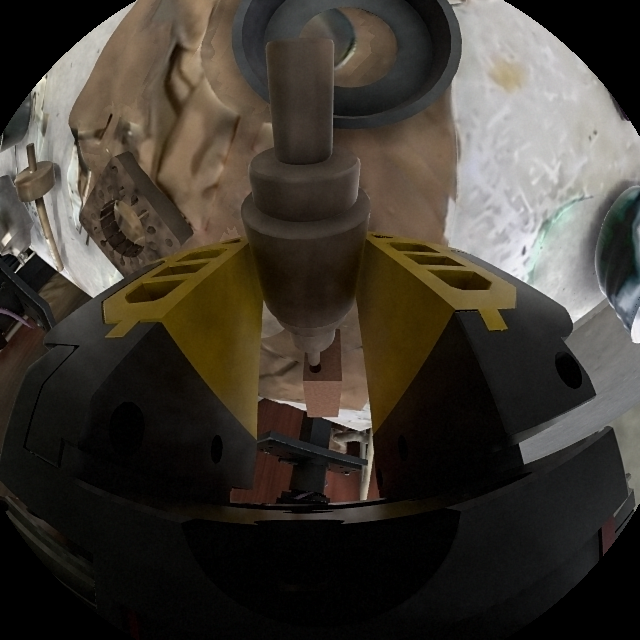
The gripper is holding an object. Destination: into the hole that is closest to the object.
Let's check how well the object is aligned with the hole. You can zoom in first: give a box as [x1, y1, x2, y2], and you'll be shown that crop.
[260, 310, 360, 410]
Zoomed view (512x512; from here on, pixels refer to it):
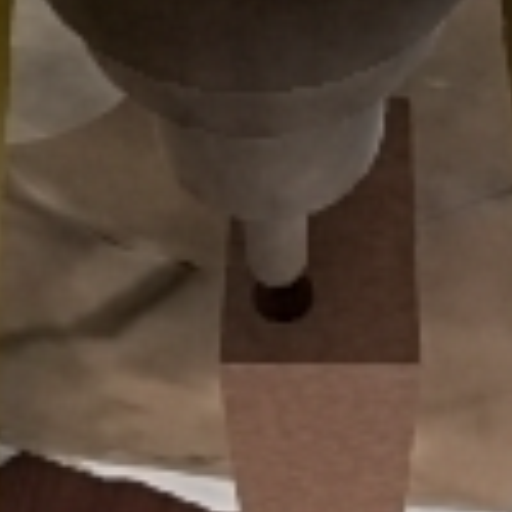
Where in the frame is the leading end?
(277, 259)
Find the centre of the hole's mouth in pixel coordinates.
(283, 295)
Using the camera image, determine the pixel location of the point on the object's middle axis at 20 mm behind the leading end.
(272, 180)
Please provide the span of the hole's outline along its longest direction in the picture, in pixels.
65
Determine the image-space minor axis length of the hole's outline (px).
54
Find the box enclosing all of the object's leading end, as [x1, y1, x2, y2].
[247, 232, 306, 287]
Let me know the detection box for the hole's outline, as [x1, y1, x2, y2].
[250, 268, 315, 322]
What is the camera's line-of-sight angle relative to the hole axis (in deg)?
34
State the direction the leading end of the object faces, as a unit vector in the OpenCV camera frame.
[0.00, 0.55, 0.84]
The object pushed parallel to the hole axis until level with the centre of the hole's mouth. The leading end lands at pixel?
(278, 285)
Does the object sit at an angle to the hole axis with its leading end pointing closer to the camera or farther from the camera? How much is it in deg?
11 degrees farther
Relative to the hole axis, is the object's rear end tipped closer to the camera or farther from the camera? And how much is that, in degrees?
11 degrees closer
